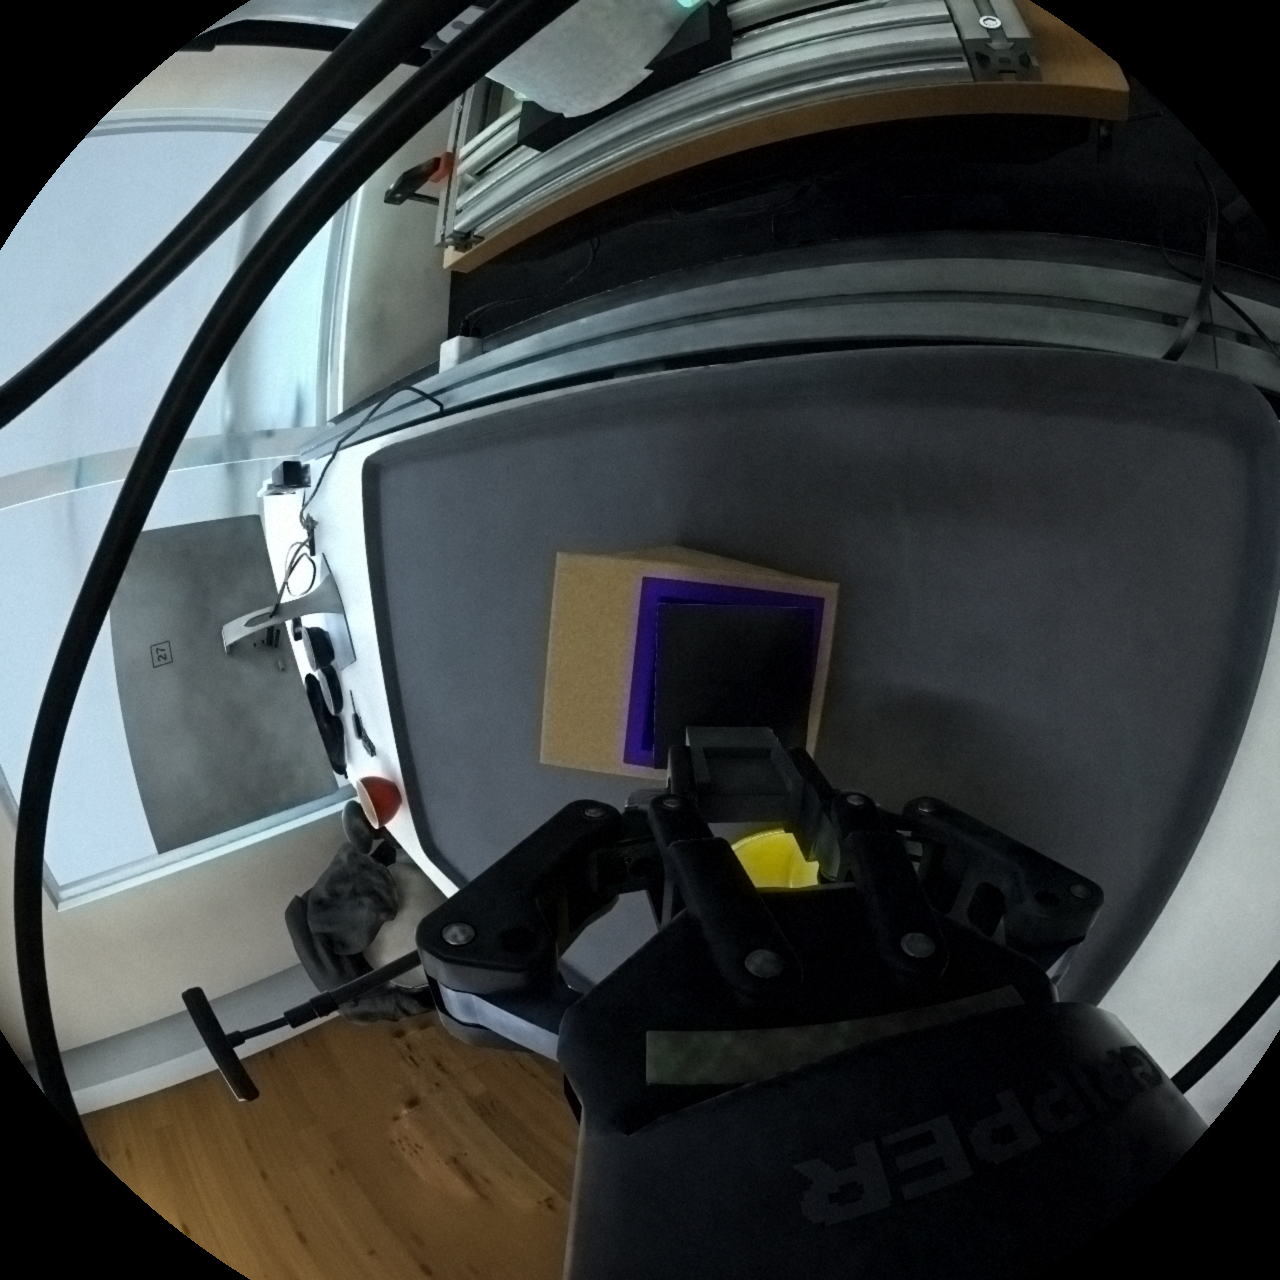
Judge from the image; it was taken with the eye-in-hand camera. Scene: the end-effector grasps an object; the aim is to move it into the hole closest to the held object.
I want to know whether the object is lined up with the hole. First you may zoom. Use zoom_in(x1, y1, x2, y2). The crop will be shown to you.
zoom_in(570, 540, 860, 830)
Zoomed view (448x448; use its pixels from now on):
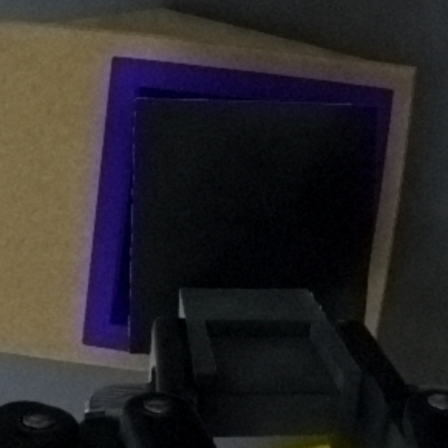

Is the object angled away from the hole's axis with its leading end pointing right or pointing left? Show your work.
Leading end at (251,226)
50 mm back along its center line: (291,294)
If it were straight, that would be at (278,277)
The difference has a component of 14.9 px right
At about 5.42 px/mm, that's 14.9 / 5.42 = 2.7 mm
Its rear end leans asin(2.7 / 50) = 3° that way, so its leading end points left
Answer: Left

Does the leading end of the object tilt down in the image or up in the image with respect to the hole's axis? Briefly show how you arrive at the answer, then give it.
Leading end at (251,226)
50 mm back along its center line: (291,294)
If it were straight, that would be at (278,277)
The difference has a component of 17.8 px down in the image
At about 5.33 px/mm, that's 17.8 / 5.33 = 3.3 mm
Its rear end leans asin(3.3 / 50) = 4° that way, so its leading end points up in the image
Answer: Up

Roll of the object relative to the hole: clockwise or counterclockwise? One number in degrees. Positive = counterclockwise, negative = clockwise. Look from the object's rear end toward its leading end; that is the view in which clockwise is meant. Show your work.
Across its leading end, its midline runs from (131,224) to (365,227)
Matched to the hole, that would run from (132,214) to (364,237)
So it's rolled about 5° counterclockwise
Answer: +5

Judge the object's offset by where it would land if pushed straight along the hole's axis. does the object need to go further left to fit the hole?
yes

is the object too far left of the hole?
no
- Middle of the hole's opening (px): (237,221)
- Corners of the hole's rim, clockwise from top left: (135,86), (366,113), (330,348), (109,325)
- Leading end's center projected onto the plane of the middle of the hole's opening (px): (246,216)
